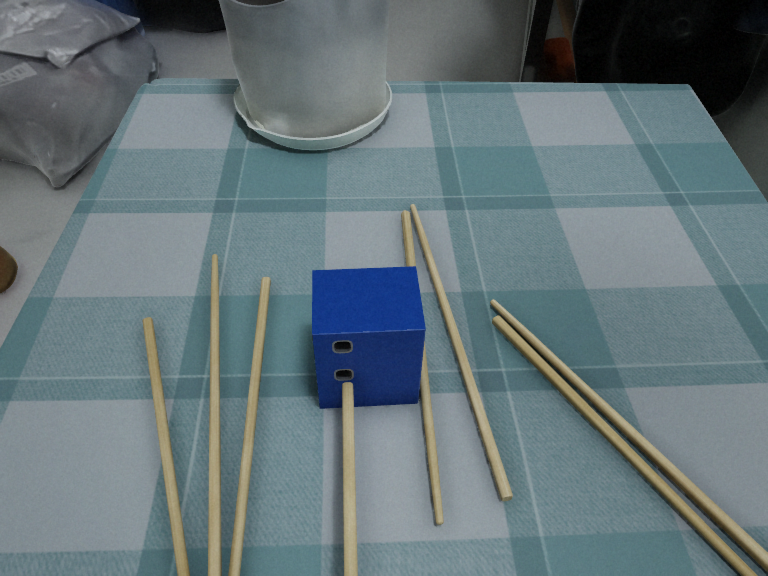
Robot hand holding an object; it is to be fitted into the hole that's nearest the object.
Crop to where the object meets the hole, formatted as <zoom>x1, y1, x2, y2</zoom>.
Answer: <zoom>290, 340, 390, 440</zoom>
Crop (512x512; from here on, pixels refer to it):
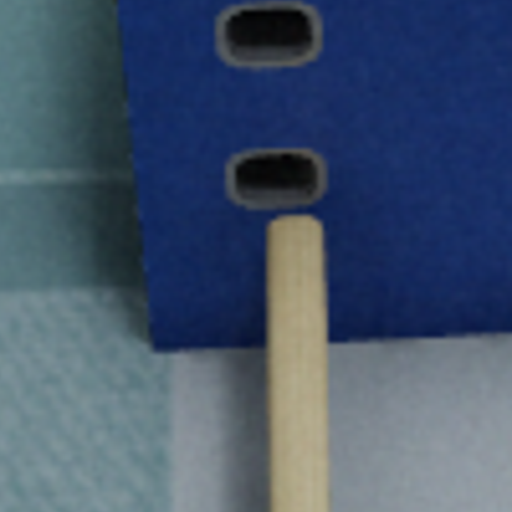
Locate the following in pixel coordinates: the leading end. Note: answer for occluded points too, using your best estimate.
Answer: (295, 233)
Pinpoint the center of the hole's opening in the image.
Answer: (275, 178)
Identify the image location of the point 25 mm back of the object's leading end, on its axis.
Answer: (299, 456)
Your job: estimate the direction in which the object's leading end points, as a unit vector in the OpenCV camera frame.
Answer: [-0.06, -0.64, 0.77]
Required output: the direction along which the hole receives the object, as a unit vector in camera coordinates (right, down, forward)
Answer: [-0.07, -0.72, 0.69]
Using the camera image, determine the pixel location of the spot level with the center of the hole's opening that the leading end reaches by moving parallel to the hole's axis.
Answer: (294, 211)
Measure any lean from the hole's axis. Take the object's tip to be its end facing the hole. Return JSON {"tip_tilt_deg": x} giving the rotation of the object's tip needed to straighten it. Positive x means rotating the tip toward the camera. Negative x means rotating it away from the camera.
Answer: {"tip_tilt_deg": 6.7}
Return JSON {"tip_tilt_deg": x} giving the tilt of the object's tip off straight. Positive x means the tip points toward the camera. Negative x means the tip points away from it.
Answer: {"tip_tilt_deg": -6.7}
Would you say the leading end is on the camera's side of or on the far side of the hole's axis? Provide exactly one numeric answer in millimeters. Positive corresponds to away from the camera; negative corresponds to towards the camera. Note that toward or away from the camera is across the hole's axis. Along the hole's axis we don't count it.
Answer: 5
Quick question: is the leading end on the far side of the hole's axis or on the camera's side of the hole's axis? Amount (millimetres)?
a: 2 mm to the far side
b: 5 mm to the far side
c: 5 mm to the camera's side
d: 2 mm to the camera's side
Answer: b
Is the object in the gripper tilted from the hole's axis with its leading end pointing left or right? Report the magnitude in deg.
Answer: Right, 1.0°
